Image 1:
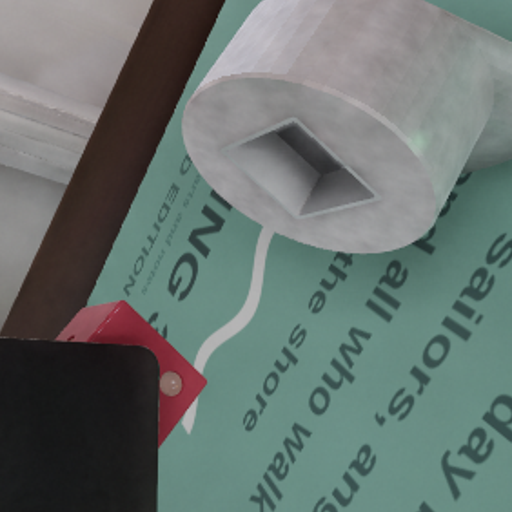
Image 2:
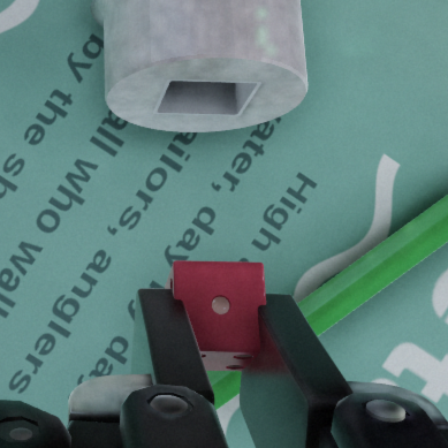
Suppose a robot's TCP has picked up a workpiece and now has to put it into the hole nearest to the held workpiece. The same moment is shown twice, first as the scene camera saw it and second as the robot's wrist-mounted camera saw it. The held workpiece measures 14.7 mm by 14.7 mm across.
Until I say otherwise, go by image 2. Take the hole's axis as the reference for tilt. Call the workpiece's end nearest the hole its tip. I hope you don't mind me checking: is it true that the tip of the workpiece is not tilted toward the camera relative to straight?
Yes
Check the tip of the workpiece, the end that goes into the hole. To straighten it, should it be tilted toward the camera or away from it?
Toward the camera
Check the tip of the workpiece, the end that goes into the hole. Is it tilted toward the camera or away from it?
Away from it
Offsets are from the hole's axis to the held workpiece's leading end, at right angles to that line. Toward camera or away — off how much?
5.4 mm toward the camera.
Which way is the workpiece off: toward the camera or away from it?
Toward the camera, 5.4 mm.
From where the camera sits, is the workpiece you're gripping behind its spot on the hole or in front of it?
In front
